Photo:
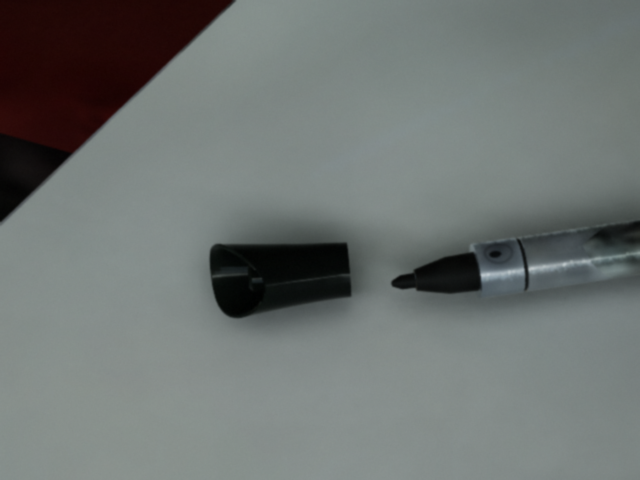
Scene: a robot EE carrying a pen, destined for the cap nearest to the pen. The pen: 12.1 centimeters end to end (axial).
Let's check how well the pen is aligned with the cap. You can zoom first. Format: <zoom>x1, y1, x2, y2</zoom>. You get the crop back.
<zoom>300, 200, 500, 400</zoom>
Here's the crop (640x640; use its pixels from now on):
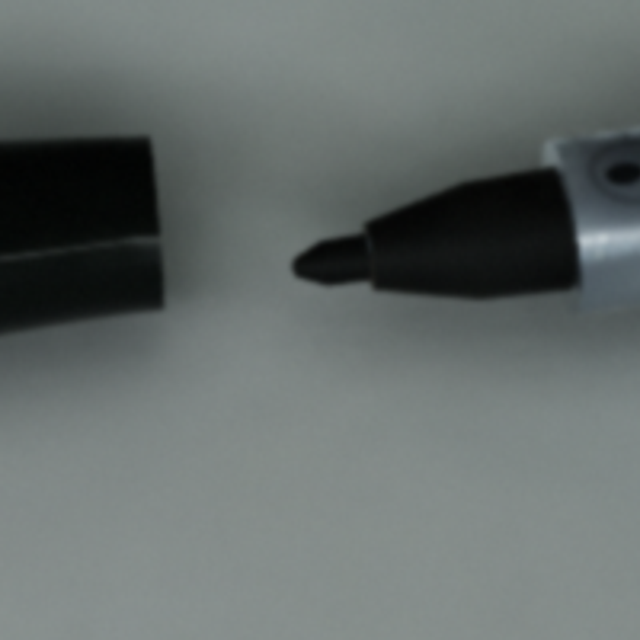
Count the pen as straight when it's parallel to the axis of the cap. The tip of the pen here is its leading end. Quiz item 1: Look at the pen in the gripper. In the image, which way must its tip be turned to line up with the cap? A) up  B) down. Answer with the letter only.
A
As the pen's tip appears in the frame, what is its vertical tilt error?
Tip tilted down
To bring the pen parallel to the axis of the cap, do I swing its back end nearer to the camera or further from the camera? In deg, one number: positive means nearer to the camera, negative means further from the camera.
3.0
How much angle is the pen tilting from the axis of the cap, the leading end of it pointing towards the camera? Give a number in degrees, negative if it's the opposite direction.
3.0
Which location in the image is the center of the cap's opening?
[156, 223]
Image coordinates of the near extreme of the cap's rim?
[158, 222]
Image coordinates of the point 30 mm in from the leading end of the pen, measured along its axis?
[630, 218]
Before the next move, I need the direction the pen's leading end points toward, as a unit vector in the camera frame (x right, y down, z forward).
[-0.99, 0.14, -0.06]
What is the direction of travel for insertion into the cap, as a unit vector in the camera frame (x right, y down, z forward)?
[-1.00, 0.08, -0.01]
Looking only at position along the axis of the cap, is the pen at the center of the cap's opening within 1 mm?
No
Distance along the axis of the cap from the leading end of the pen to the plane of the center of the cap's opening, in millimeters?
11.2 mm
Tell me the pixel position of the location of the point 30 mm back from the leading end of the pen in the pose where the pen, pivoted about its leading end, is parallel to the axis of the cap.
[636, 242]
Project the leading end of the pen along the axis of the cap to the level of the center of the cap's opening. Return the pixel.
[162, 278]
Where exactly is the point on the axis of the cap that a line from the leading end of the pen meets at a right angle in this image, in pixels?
[283, 213]
